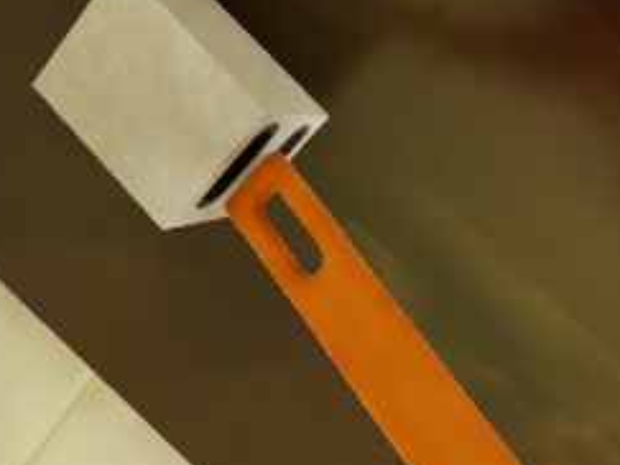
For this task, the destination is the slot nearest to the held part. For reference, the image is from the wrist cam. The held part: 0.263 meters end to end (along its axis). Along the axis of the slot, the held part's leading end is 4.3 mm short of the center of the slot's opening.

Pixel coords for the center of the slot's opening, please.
(237, 167)
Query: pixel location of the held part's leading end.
(249, 177)
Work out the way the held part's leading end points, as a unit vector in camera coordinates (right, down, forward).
[-0.48, -0.74, 0.47]
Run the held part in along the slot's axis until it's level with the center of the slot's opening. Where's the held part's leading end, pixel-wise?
(238, 165)
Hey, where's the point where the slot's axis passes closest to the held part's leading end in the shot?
(248, 178)
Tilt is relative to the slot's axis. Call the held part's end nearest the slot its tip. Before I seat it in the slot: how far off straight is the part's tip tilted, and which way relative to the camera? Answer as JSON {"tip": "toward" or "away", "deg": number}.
{"tip": "away", "deg": 18}
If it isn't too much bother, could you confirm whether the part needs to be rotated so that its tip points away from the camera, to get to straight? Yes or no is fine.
No
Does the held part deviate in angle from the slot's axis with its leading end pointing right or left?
right
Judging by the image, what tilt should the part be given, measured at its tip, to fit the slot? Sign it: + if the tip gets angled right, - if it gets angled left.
-6°
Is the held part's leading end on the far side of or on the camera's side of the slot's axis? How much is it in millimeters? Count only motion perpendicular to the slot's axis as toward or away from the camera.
Can't tell exactly from this view: probably between 2 mm to the camera's side and 9 mm to the far side. A closer look or another angle would help.
